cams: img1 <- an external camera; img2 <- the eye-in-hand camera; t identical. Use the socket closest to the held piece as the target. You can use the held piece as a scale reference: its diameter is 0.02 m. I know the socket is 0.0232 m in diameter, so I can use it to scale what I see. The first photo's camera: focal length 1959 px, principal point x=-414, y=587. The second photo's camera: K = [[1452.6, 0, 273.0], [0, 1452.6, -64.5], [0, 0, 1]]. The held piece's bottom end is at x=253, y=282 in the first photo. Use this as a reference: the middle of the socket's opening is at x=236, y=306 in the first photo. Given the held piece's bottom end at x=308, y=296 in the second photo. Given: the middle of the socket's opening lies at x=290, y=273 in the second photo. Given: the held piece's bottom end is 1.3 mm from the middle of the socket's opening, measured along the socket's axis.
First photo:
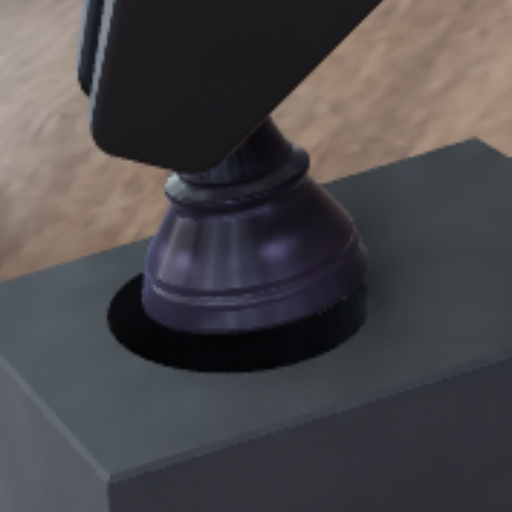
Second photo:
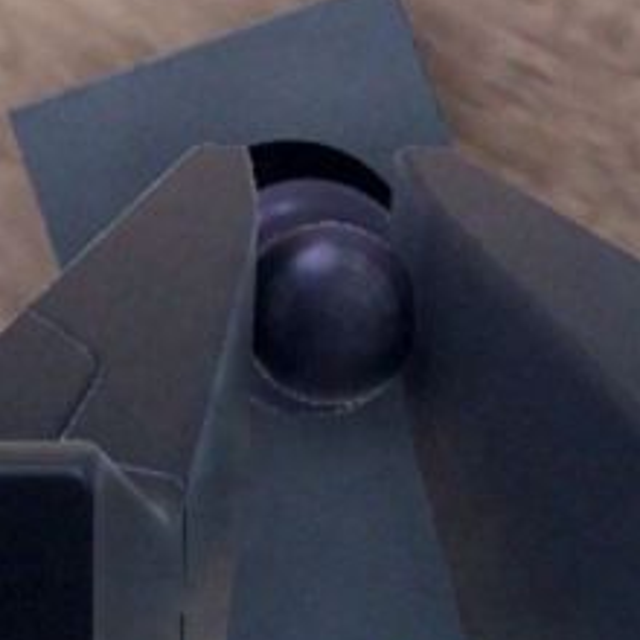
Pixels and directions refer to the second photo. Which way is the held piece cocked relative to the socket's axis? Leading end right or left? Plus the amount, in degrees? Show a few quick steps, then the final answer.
Leading end at x=308, y=296
30 mm back along its center line: x=334, y=316
If it were straight, that would be at x=300, y=371
The difference has a component of 33.9 px right
At about 15.08 px/mm, that's 33.9 / 15.08 = 2.2 mm
Its tail end leans asin(2.2 / 30) = 4° that way, so its leading end points left
Answer: Left, 4 degrees

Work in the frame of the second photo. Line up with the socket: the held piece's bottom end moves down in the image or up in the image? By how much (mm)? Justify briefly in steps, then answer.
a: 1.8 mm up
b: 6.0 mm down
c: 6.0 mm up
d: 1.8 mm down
Leading end at x=308, y=296, socket at x=290, y=273
Gap along the axis ≈ 1.3 mm
Pushed straight in, it lands at x=309, y=293
Its miss has a component of 20.7 px down in the image
Scale that way ≈ 11.58 px/mm
Offset = 20.7 / 11.58 = 1.8 mm
Answer: a

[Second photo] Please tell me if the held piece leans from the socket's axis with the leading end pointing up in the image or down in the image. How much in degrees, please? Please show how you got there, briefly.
Leading end at x=308, y=296
30 mm back along its center line: x=334, y=316
If it were straight, that would be at x=300, y=371
The difference has a component of 53.7 px up in the image
At about 15.37 px/mm, that's 53.7 / 15.37 = 3.5 mm
Its tail end leans asin(3.5 / 30) = 7° that way, so its leading end points down in the image
Answer: Down, 7 degrees
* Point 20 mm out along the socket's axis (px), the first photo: x=233, y=104
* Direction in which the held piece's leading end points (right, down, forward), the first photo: [0.31, 0.82, 0.48]
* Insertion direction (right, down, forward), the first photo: [0.21, 0.79, 0.57]
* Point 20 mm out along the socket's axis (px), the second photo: x=281, y=313
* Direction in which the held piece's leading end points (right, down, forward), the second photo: [-0.03, 0.20, 0.98]
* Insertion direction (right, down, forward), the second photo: [0.04, 0.08, 1.00]
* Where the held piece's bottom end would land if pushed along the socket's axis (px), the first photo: x=253, y=295

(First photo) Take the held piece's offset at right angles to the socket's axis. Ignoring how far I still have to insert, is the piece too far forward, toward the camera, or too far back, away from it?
It's too far back.

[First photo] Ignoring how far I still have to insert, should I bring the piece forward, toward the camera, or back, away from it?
I should bring it forward.
